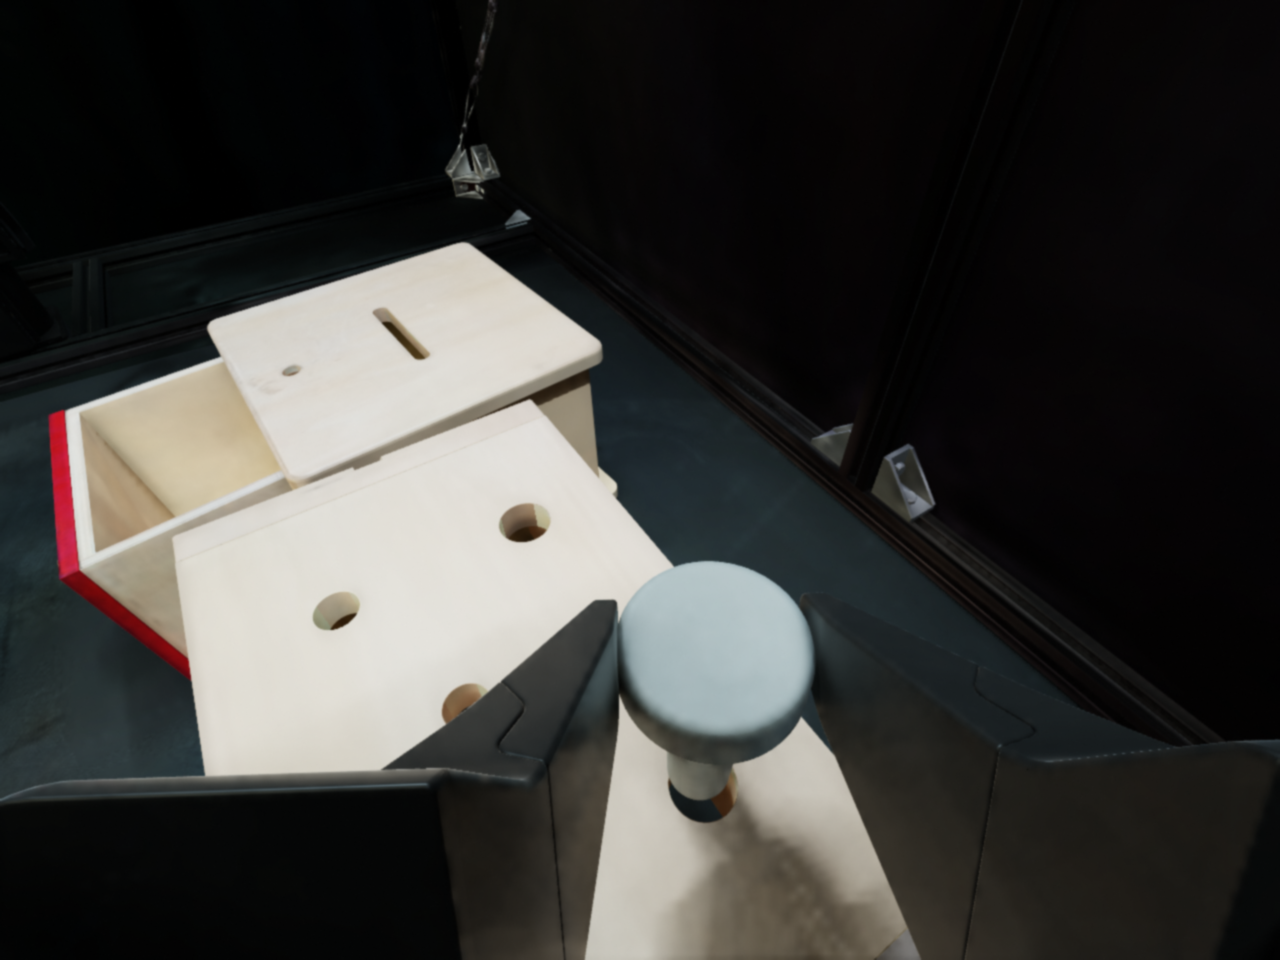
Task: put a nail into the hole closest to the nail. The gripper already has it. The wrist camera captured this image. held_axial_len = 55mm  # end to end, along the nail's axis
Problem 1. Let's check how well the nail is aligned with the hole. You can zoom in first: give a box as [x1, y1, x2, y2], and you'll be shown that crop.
[600, 620, 860, 880]
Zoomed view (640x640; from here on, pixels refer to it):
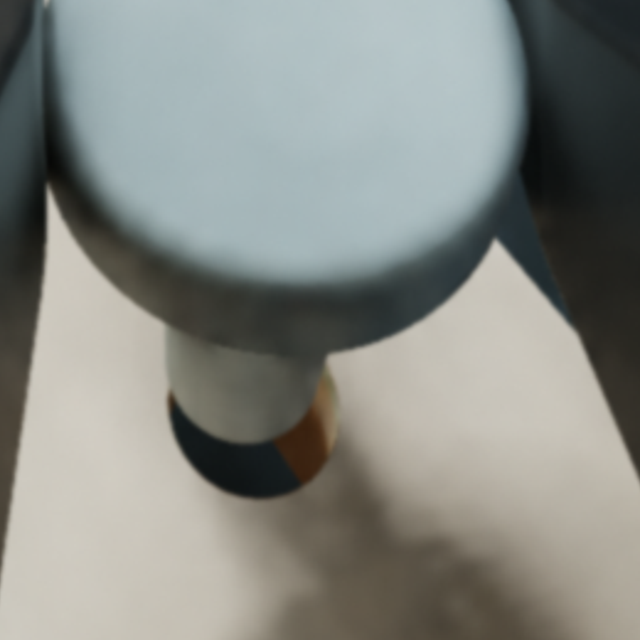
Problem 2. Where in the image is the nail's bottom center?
(242, 362)
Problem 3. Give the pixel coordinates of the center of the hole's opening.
(253, 404)
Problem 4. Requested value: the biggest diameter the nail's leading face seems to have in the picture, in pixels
163 px
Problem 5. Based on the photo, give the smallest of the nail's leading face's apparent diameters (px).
151 px
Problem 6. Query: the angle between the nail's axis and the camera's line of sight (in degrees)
20.7°
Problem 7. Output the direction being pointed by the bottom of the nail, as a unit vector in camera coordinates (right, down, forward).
[0.02, 0.71, 0.70]
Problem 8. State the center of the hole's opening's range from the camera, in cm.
15.8 cm
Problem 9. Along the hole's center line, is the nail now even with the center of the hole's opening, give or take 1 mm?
No
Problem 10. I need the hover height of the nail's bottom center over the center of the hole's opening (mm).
5.3 mm
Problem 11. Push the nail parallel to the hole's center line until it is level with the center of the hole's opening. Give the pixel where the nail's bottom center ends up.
(239, 383)
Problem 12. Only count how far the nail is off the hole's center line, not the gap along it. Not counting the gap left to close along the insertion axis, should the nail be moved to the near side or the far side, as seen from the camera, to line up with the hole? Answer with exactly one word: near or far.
near
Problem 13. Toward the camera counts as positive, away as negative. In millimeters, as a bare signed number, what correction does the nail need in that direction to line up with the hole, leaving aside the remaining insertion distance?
1.6
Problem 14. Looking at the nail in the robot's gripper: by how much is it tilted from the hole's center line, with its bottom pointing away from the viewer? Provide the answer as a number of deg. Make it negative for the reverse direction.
-1.0
